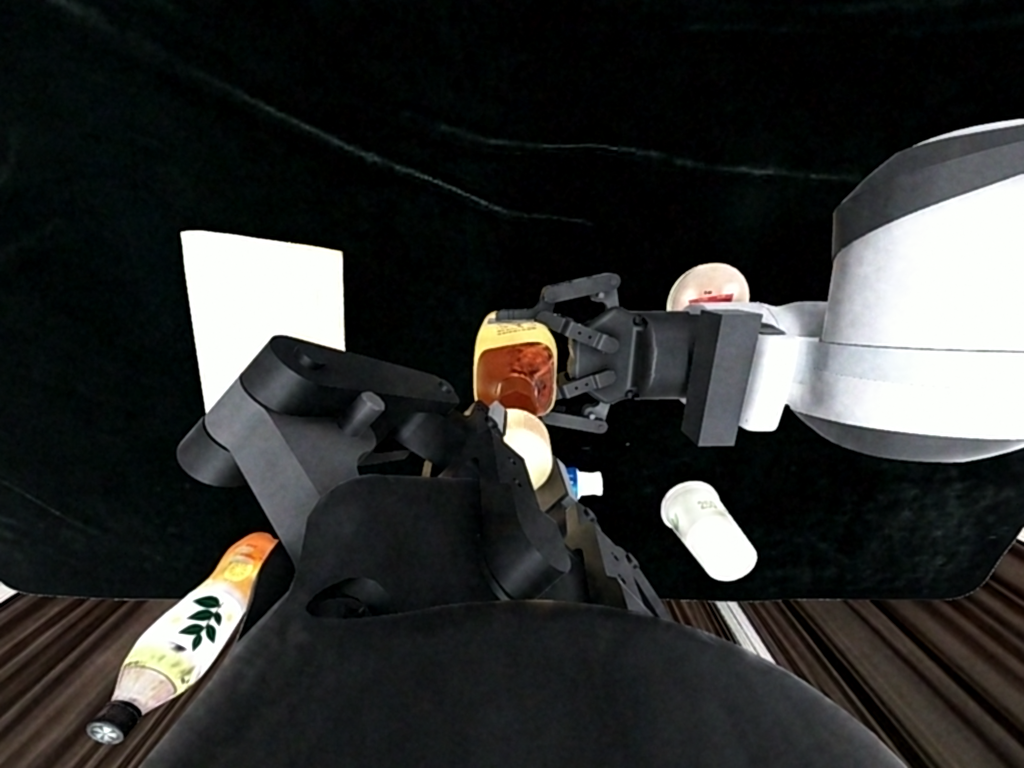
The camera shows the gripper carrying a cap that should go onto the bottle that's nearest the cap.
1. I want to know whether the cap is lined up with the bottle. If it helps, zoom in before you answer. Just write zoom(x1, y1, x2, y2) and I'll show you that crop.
zoom(460, 370, 590, 500)
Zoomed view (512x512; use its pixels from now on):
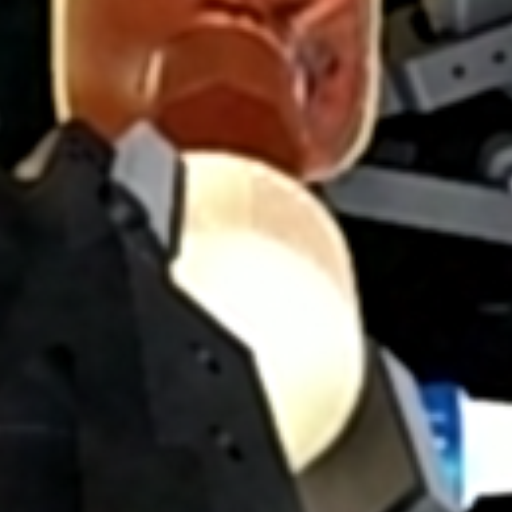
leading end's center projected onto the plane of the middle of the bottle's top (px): (217, 183)
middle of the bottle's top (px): (220, 156)
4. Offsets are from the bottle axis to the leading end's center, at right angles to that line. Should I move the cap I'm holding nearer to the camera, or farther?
I should move it nearer.
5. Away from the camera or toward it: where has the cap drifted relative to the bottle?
Away from it
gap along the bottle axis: 26.7 mm
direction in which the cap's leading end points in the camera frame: [0.02, -0.21, 0.98]
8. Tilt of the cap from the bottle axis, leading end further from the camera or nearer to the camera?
further
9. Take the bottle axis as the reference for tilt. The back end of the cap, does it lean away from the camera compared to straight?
No
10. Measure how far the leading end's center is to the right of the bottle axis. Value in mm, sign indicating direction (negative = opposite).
-0.5
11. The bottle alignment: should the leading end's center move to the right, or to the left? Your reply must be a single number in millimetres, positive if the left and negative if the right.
-0.5
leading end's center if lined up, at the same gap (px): (222, 243)
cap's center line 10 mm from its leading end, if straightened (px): (220, 316)
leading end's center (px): (219, 274)
